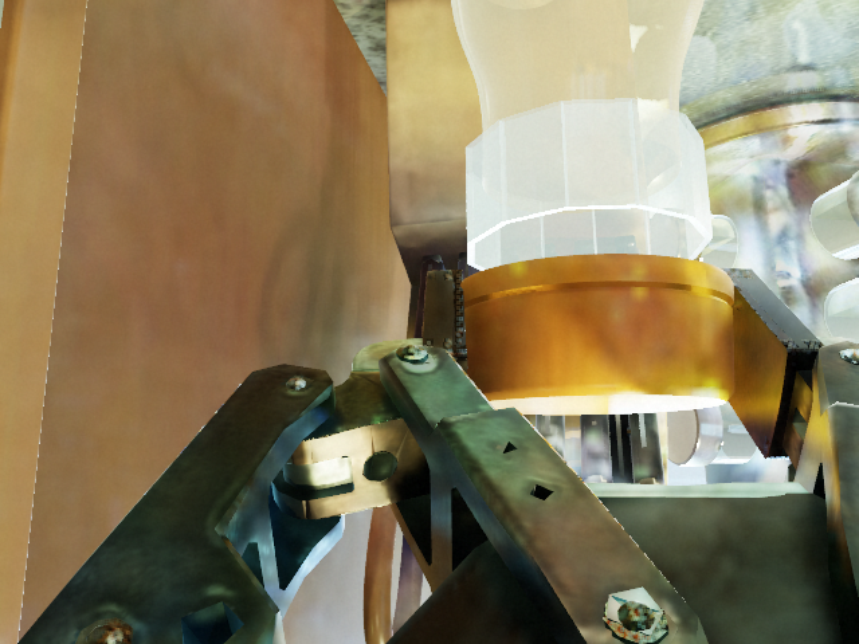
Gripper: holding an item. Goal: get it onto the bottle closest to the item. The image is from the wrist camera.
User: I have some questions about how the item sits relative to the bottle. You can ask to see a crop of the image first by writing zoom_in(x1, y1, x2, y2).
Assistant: zoom_in(339, 0, 859, 520)
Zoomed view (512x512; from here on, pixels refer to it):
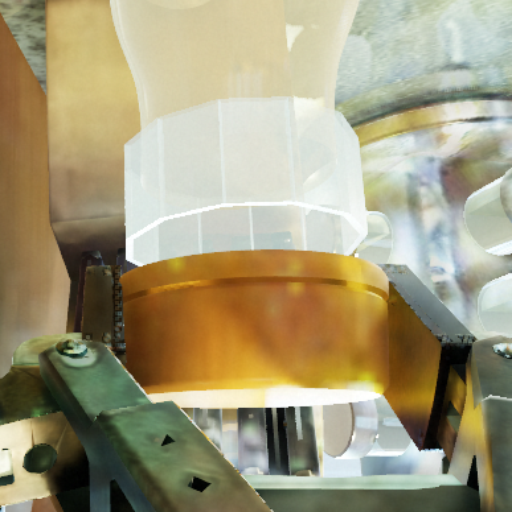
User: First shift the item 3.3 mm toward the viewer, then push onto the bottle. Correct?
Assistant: Not yet. Swing the item's rear end 3° toward the viewer, pivoting on its leading end. Then make that move, and push it straight on.
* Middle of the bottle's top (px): (241, 248)
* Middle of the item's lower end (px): (245, 283)
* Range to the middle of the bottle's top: 16.2 cm
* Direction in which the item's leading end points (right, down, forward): [0.01, -0.98, 0.19]
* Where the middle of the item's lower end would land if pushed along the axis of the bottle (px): (243, 253)
